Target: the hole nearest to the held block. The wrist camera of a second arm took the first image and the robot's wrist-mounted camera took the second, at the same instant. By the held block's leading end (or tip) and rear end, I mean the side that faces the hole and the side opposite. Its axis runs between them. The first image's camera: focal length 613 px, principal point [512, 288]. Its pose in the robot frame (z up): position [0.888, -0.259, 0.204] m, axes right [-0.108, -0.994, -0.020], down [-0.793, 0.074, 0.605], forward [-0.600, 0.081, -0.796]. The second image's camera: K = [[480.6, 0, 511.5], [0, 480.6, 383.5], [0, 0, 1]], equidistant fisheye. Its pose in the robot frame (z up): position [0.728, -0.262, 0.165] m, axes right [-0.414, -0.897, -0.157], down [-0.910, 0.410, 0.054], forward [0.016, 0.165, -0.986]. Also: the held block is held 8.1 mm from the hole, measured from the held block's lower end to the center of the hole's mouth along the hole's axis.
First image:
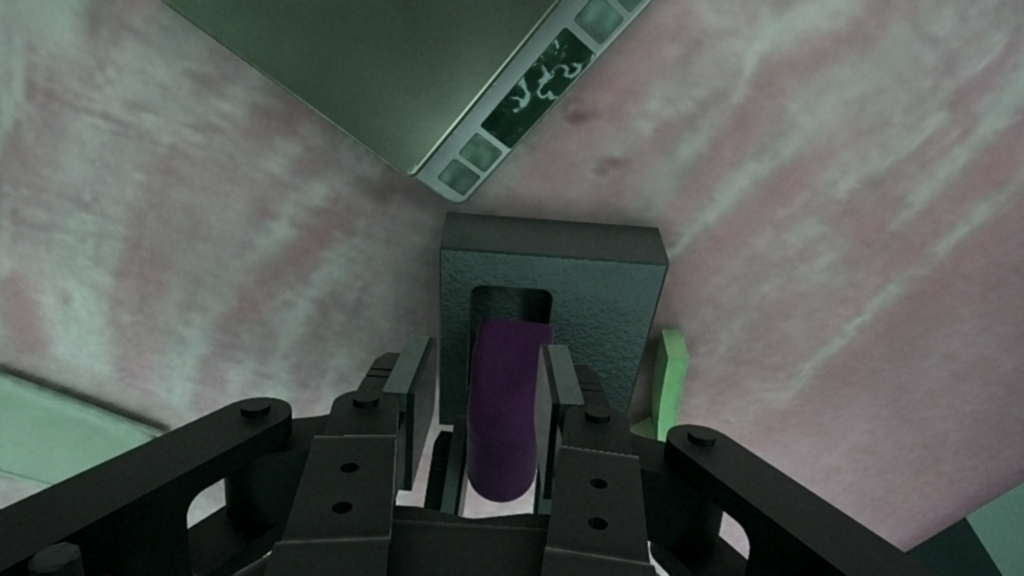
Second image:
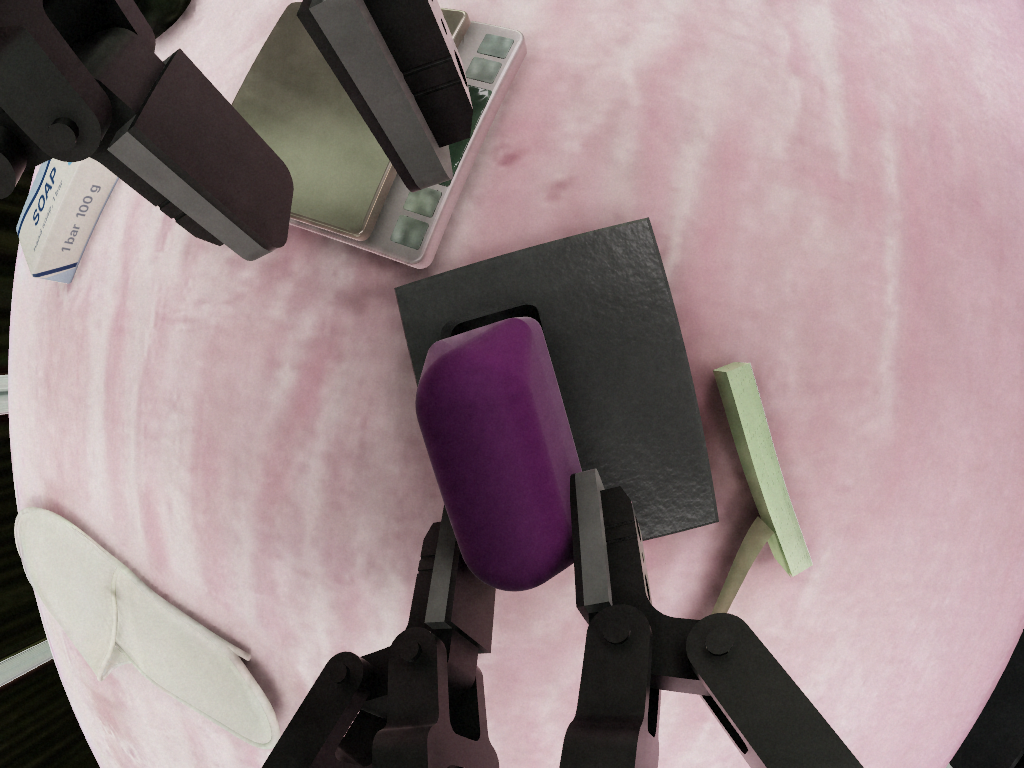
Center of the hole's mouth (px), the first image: [506, 353]
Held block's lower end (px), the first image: [512, 377]
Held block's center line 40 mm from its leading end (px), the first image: [499, 465]
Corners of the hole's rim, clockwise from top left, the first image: [470, 283], [554, 289], [536, 412], [465, 407]
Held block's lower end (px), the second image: [522, 436]
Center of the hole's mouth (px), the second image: [512, 419]
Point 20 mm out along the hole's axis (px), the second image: [499, 429]
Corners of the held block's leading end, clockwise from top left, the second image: [445, 340], [537, 312], [597, 528], [509, 544]
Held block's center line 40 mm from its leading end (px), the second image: [483, 487]
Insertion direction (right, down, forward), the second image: [0.16, -0.05, 0.99]
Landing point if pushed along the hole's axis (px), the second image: [526, 432]
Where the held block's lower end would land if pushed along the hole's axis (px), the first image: [513, 362]
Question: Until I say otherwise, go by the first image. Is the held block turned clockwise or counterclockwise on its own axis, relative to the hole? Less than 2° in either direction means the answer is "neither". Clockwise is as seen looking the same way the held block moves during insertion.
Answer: neither
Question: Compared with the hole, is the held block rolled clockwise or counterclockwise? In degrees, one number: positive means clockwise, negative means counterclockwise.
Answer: -1
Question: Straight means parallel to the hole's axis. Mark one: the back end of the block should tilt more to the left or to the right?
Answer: right
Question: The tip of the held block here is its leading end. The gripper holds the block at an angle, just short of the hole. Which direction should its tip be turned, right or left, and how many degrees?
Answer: Left, 5 degrees
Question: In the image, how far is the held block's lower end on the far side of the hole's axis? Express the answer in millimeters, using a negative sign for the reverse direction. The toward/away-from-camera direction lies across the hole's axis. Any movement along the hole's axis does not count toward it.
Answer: +5
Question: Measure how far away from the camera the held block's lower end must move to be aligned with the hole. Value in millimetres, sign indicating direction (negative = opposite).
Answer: -5
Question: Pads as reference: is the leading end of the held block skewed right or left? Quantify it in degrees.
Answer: 0°
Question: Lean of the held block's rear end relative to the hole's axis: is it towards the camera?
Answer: No
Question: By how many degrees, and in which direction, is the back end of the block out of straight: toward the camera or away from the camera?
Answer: 4°, away from the camera
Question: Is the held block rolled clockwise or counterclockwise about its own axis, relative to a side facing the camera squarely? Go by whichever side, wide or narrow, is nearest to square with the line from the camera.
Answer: Counterclockwise
